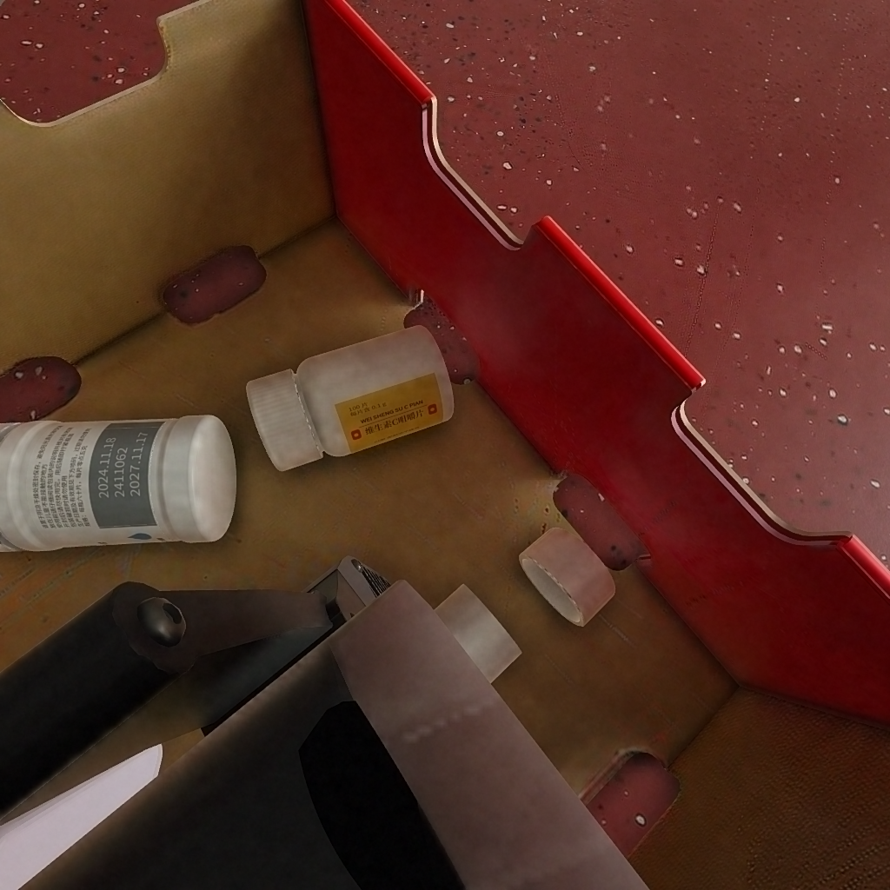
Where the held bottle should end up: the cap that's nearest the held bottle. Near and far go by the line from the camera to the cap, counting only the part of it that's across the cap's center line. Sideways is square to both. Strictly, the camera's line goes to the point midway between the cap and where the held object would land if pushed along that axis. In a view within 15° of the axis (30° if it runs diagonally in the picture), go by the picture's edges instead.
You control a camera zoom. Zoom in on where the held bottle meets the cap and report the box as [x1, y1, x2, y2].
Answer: [420, 450, 630, 660]
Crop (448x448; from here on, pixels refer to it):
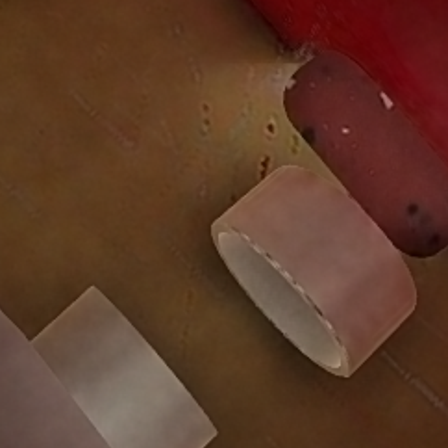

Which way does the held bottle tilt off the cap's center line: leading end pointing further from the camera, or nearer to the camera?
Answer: Nearer

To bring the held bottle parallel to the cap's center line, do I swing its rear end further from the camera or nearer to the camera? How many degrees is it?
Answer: 3° nearer

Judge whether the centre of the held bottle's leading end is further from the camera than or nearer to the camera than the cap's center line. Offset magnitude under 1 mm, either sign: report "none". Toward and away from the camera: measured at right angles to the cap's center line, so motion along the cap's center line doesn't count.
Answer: Nearer

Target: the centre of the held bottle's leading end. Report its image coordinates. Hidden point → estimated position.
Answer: (152, 357)

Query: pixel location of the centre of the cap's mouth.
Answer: (277, 299)

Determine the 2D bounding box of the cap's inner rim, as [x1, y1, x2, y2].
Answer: [218, 232, 340, 367]

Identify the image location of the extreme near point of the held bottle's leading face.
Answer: (156, 352)

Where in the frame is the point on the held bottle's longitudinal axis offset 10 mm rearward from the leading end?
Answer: (100, 407)

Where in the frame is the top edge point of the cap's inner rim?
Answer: (219, 233)

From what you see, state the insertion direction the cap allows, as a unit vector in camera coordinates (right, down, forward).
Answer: [0.77, -0.59, 0.25]

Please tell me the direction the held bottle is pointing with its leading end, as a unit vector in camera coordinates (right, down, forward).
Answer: [0.76, -0.62, 0.20]

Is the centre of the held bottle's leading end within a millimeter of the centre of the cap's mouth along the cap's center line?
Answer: No

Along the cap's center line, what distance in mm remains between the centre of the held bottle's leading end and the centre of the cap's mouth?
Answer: 22.4 mm

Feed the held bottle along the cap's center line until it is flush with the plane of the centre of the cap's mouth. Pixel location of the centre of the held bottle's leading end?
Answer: (266, 254)

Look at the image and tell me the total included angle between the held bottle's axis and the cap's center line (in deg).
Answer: 3
